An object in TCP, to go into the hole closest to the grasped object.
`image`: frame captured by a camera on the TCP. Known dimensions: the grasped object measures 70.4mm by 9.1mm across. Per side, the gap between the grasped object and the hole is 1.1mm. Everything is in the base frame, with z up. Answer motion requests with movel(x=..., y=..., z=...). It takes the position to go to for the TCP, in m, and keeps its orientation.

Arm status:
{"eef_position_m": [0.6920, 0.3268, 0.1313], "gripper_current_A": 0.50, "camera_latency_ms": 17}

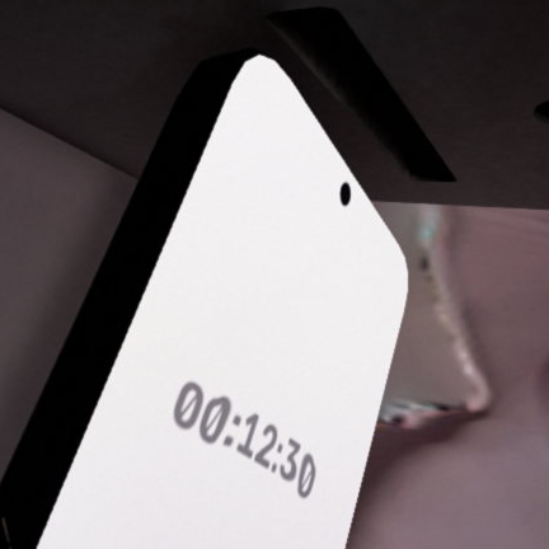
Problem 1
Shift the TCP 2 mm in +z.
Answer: movel(x=0.6920, y=0.3268, z=0.1333)
